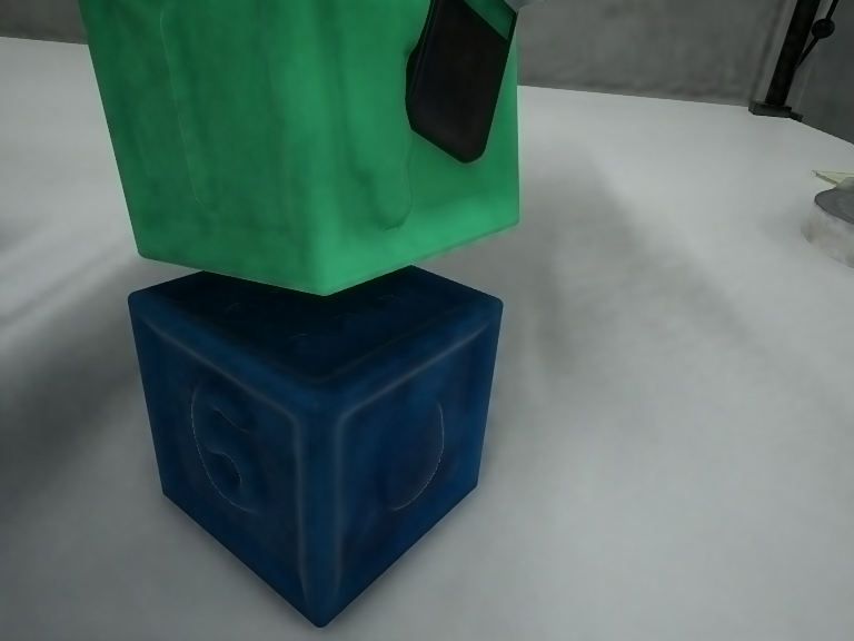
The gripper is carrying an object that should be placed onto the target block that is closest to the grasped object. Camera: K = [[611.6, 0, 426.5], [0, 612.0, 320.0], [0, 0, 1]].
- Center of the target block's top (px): [323, 294]
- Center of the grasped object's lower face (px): [333, 242]
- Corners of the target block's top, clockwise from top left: [122, 291], [327, 229], [507, 298], [316, 409]
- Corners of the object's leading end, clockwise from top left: [135, 259], [338, 210], [523, 226], [325, 300]
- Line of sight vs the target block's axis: 64°
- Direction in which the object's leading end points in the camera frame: [0.07, 0.94, 0.34]
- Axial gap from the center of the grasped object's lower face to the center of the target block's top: 11 mm
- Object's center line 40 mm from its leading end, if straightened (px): [334, 18]
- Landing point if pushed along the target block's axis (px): [333, 292]
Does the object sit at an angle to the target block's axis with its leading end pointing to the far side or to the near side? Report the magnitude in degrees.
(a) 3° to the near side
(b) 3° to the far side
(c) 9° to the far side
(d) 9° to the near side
d
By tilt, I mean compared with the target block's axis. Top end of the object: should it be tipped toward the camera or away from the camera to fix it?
toward
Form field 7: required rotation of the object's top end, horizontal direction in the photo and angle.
Right, 7°
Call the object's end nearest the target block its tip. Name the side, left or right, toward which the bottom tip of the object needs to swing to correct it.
left
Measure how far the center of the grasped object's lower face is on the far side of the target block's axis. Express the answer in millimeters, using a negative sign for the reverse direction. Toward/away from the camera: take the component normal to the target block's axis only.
1
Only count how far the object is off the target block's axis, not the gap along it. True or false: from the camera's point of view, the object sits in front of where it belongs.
False
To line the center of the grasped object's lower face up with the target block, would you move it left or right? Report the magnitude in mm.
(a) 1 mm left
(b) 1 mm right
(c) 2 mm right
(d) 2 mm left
d
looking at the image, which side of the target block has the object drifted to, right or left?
right
